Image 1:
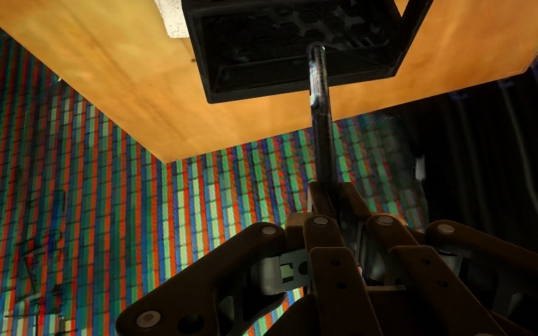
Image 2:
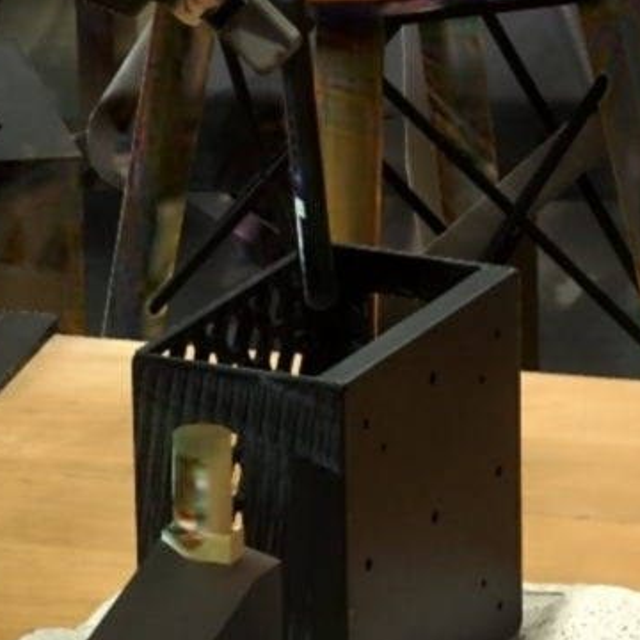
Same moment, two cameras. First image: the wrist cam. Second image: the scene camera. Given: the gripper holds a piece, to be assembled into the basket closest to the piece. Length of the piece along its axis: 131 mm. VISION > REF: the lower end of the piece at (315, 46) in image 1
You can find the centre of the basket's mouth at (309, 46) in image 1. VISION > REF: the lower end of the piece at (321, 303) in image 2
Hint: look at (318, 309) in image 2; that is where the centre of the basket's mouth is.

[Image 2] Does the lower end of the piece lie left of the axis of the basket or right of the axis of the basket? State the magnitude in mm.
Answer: Right, 1.2 mm
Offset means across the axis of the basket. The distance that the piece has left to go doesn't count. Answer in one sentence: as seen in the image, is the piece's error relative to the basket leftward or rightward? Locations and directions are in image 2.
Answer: Its error is rightward.
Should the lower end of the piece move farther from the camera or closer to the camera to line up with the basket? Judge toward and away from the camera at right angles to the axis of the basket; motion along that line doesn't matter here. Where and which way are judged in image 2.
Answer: Closer
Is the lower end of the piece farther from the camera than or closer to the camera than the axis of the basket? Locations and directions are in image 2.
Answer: Farther
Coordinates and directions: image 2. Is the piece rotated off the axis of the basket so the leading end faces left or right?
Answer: Right
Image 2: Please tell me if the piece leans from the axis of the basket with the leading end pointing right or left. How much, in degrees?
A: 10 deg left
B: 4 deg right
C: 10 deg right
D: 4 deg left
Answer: B
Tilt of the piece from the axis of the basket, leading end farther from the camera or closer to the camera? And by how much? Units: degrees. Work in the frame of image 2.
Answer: Farther, 8 deg
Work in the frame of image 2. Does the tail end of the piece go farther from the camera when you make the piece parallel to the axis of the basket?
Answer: Yes
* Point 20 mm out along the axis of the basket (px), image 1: (317, 73)
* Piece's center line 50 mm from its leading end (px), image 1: (321, 120)
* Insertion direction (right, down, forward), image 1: [-0.18, -0.90, 0.40]
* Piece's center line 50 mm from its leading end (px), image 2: (307, 170)
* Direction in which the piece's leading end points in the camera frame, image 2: [0.09, 0.87, 0.48]
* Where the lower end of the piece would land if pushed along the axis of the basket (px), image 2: (321, 306)
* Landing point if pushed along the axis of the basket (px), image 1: (314, 45)
